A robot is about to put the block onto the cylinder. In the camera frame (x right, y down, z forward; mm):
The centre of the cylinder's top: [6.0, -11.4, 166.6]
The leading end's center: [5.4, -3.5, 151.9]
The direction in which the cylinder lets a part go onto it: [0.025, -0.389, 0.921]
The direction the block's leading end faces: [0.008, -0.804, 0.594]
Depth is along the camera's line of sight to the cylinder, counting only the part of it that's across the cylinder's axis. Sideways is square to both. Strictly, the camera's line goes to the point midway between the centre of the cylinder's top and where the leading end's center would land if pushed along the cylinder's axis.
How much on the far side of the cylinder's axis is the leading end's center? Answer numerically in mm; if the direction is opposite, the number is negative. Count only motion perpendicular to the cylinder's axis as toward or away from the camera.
2

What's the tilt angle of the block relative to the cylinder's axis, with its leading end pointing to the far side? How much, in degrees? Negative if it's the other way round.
-31

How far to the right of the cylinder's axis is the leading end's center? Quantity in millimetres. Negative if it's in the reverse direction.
0
